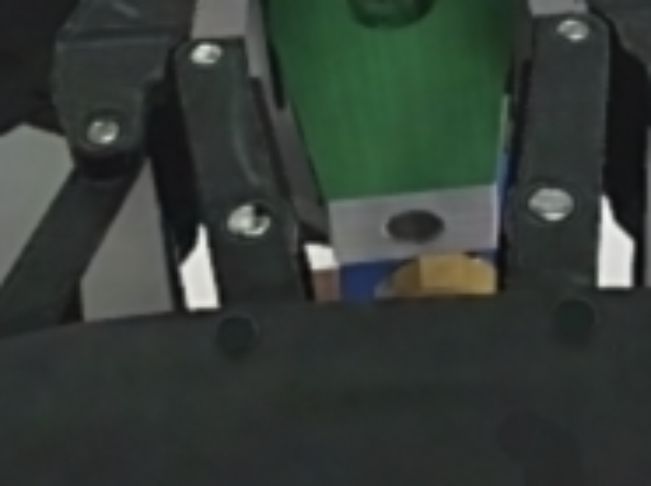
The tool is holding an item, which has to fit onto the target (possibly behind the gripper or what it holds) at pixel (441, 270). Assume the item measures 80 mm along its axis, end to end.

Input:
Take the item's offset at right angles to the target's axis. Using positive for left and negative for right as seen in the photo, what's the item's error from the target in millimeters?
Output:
+4 mm
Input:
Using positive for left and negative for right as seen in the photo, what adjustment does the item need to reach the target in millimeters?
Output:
-4 mm
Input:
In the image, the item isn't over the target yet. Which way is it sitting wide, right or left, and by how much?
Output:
Left, 4 mm
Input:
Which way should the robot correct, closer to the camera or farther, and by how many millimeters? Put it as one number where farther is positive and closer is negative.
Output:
+3 mm
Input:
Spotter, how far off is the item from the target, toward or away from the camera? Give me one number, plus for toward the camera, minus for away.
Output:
+3 mm
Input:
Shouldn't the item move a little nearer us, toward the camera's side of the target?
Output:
No
